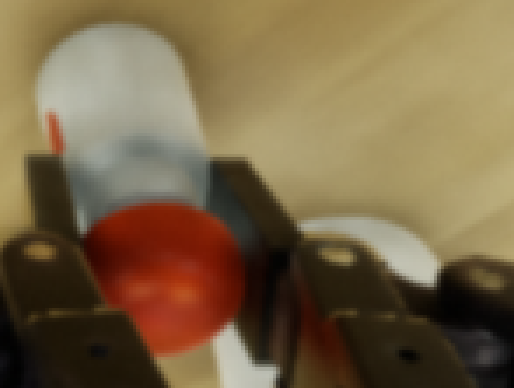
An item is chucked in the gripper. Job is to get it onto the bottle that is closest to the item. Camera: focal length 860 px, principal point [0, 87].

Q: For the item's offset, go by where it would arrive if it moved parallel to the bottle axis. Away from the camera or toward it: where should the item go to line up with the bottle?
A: Away from it

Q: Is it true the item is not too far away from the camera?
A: Yes

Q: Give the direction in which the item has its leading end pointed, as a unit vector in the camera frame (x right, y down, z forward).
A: [-0.02, -0.55, 0.84]

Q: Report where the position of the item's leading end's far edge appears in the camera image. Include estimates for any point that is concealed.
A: [166, 323]

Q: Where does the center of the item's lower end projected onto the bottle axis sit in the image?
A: [157, 278]

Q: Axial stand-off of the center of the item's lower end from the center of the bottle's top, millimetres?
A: 10.4 mm

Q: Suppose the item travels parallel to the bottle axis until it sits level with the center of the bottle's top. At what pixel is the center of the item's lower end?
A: [142, 225]

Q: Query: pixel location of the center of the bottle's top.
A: [146, 237]

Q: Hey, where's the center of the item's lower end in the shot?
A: [152, 266]

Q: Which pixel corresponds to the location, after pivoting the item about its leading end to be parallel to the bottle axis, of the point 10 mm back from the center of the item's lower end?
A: [162, 311]
